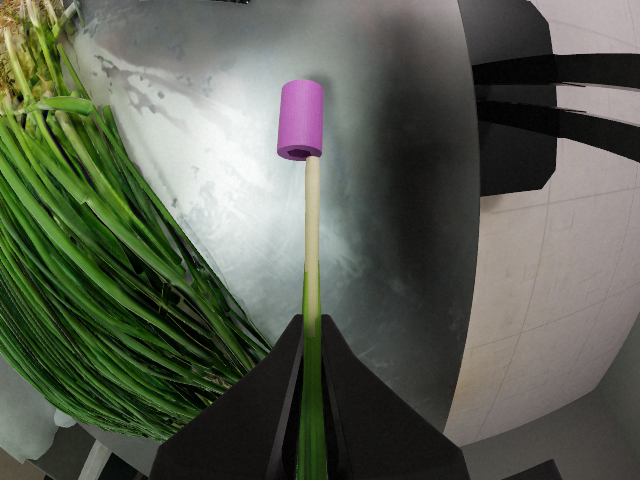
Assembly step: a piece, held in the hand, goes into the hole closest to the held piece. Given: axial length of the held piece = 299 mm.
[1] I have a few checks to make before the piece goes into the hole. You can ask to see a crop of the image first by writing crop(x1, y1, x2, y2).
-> crop(260, 110, 390, 240)
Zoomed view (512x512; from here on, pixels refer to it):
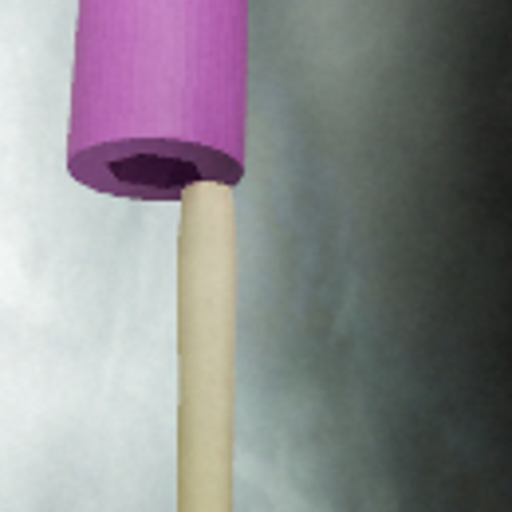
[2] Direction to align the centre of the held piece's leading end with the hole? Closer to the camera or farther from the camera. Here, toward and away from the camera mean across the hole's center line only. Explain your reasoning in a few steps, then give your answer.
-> Leading end at (208, 183), hole at (155, 171)
Gap along the axis ≈ 5.2 mm
Pushed straight in, it lands at (209, 141)
Its miss has a component of 31.9 px closer to the camera
Scale that way ≈ 3.12 px/mm
Offset = 31.9 / 3.12 = 10.2 mm
=> farther
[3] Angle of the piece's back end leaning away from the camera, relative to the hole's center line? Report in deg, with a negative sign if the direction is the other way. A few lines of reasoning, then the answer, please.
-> If it were straight, the piece would be seen about 69° from end-on
It's seen about 61° from end-on
Its back end leans 69 - 61 = 8° closer to the camera, so its leading end points farther from the camera
=> -8
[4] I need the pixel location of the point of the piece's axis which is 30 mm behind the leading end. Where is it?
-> (206, 437)
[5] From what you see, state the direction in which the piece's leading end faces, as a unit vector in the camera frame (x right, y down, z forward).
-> [0.00, -0.98, 0.22]
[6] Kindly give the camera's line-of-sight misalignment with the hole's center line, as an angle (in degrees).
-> 69°
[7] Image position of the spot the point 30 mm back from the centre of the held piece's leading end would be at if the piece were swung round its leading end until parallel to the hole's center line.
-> (200, 446)
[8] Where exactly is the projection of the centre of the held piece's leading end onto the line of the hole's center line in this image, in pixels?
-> (153, 211)
